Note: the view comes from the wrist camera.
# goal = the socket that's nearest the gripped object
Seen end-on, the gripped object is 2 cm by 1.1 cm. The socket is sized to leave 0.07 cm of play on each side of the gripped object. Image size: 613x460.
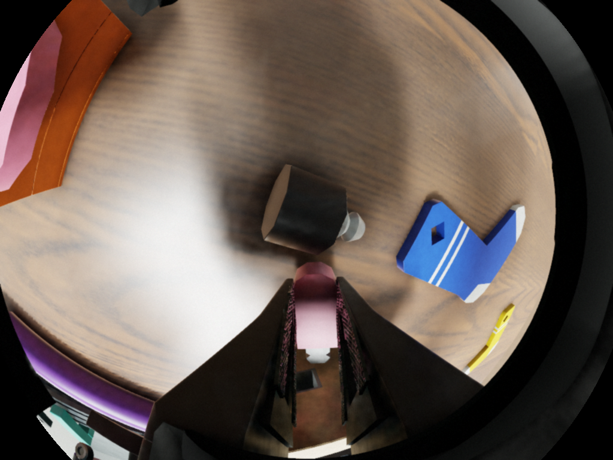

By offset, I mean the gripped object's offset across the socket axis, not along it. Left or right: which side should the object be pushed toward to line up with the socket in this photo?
left
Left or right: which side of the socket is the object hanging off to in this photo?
right
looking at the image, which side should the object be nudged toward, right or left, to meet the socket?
left
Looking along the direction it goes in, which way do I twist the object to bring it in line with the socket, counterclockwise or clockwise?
Twist it 16° counterclockwise.
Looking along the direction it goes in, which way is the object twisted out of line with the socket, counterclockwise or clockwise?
It's twisted 16° clockwise out of line.
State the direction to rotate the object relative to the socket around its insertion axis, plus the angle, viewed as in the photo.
counterclockwise, 16°
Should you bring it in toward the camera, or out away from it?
In toward the camera
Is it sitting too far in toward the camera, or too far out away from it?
Too far out away from it
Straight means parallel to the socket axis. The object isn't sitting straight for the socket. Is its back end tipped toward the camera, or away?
Away
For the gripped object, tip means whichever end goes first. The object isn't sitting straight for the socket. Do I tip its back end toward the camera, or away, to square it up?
Toward
